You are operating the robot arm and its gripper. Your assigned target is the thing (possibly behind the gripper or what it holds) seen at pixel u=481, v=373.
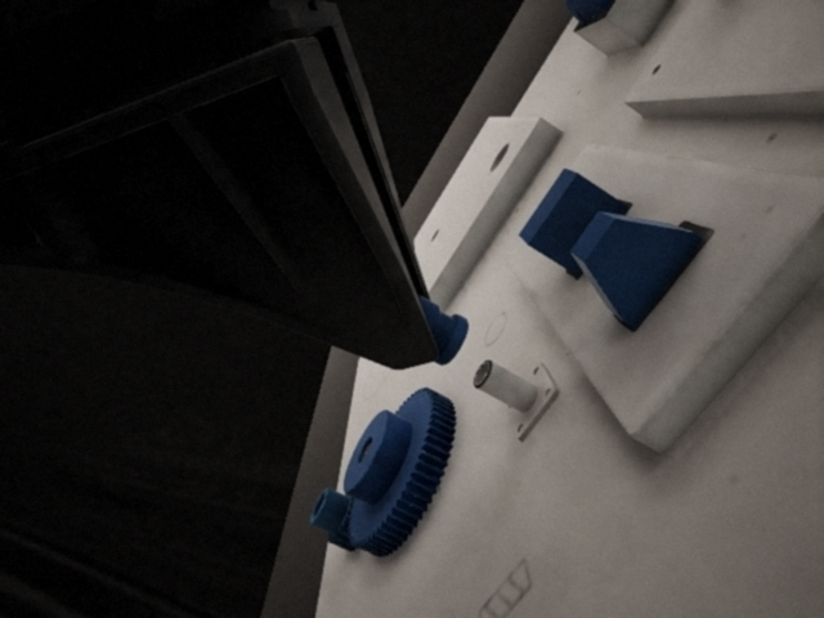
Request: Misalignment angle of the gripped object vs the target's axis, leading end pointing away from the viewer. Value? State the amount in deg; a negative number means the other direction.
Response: 1
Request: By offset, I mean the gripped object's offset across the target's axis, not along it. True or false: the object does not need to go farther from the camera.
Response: True
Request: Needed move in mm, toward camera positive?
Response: 2.3 mm
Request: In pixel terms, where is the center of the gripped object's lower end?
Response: (454, 342)
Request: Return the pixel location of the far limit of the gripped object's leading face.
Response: (447, 338)
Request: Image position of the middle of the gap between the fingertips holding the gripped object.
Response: (416, 350)
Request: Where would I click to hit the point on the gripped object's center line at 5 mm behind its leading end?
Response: (438, 333)
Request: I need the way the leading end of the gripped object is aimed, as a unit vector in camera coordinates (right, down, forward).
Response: [0.86, 0.47, 0.21]
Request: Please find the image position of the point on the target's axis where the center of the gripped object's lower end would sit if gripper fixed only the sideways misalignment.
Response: (450, 355)
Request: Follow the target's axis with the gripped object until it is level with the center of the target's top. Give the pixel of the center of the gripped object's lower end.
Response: (485, 359)
